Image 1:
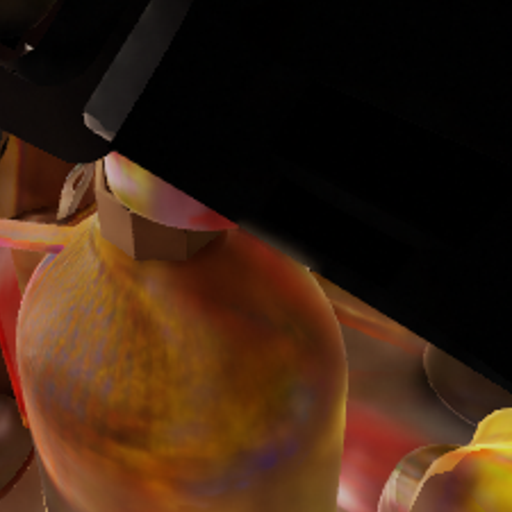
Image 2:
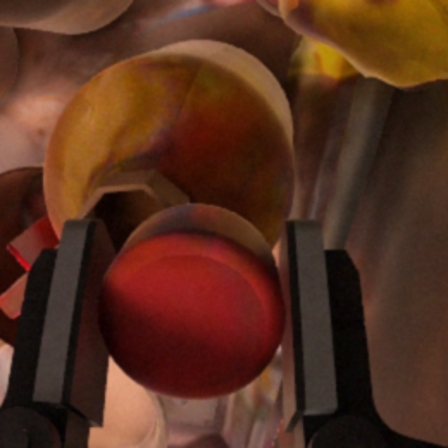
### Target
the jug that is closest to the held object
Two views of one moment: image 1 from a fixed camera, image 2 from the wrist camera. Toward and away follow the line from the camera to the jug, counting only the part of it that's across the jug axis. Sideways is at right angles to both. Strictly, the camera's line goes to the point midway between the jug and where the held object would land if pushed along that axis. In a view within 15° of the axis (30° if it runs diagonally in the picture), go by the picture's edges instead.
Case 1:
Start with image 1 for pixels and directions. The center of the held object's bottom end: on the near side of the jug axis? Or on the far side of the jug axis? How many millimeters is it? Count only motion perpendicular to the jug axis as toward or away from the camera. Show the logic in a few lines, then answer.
Image 1: leading end at (197, 172), jug at (155, 170)
Image 2: leading end at (197, 281), jug at (128, 241)
Let g be the gap along the axis, d the offset away from image 1's camera, and s the offset to the right in image 1
s ≈ 8.7 mm
In image 1 it looks -0.7 mm out along the axis: 0.77 g + 0.64 d - 0.03 s = -0.7
In image 2 it looks 17.5 mm across the axis (right is positive): -0.99 d + 0.17 s = 17.5
Solving: g = 12.9 mm, d = -16.2 mm
Answer: 16.2 mm to the near side
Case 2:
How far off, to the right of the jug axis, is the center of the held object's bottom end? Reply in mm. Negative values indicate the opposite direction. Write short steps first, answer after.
Leading end at (197, 172), jug at (155, 170)
Gap along the axis ≈ 13.0 mm
Pushed straight on, it lands at (197, 217)
Its miss has a component of 40.4 px right
Scale that way ≈ 4.66 px/mm
Offset = 40.4 / 4.66 = 8.7 mm
Answer: 8.7
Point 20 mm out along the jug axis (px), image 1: (150, 101)
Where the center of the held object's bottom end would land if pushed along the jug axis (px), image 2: (201, 260)
